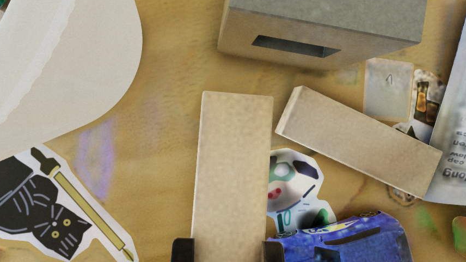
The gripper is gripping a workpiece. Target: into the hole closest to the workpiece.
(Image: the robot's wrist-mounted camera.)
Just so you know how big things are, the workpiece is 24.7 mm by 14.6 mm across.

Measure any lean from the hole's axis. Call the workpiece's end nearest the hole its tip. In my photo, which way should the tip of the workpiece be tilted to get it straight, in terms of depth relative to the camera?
Toward the camera
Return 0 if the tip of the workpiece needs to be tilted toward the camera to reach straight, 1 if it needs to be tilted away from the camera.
0
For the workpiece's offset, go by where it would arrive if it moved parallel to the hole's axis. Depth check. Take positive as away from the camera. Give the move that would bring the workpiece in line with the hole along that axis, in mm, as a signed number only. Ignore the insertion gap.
+6.2
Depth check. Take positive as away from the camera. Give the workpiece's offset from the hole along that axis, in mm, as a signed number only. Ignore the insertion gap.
-6.2
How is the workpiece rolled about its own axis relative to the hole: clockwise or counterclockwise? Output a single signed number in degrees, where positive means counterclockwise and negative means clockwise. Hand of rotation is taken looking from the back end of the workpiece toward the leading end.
-0.5
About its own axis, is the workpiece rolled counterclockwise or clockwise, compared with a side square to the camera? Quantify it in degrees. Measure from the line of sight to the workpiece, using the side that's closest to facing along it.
6.1° clockwise
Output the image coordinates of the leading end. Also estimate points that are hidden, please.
x=236, y=95
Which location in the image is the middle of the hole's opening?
x=293, y=47
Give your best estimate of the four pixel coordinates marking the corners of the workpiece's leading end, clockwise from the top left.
x=203, y=90, x=274, y=96, x=266, y=100, x=202, y=95
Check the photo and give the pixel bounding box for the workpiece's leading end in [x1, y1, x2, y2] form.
[202, 90, 274, 100]
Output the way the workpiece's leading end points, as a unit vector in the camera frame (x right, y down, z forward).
[0.07, -0.99, 0.09]
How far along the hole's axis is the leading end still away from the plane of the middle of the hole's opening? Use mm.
21.8 mm
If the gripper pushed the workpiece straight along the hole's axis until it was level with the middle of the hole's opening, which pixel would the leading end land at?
x=246, y=36
